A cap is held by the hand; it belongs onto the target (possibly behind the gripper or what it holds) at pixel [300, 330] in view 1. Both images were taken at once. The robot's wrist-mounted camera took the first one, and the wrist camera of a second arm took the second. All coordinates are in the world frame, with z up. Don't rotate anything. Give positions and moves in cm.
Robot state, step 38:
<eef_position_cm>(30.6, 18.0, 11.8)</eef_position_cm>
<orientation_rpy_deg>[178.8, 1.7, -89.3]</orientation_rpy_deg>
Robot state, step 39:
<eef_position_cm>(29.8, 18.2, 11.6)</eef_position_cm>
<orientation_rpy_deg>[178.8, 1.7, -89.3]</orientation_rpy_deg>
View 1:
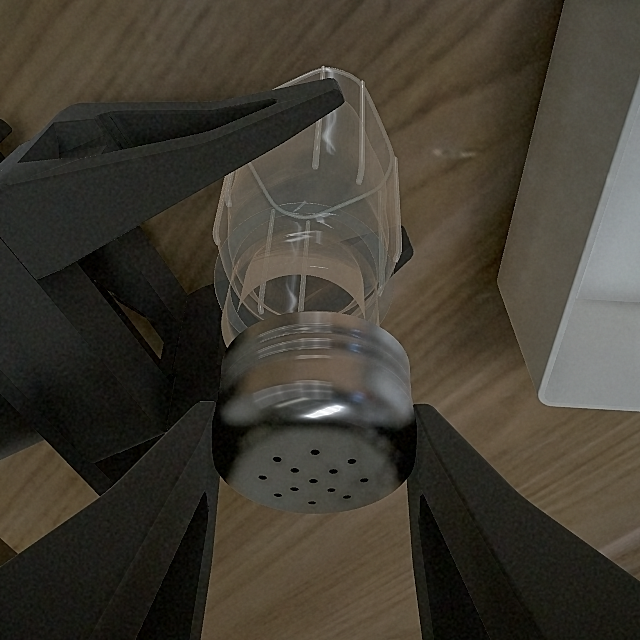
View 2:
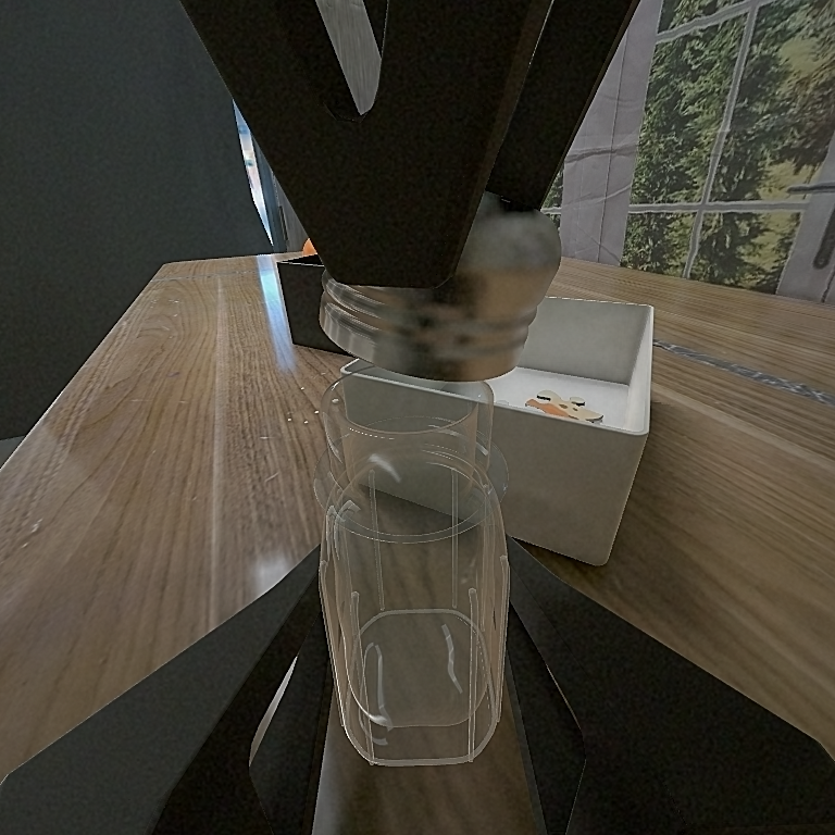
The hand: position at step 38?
(30.6, 18.0, 11.8)
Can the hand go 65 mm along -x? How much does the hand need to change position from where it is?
(-6.5, 0.0, 0.0)
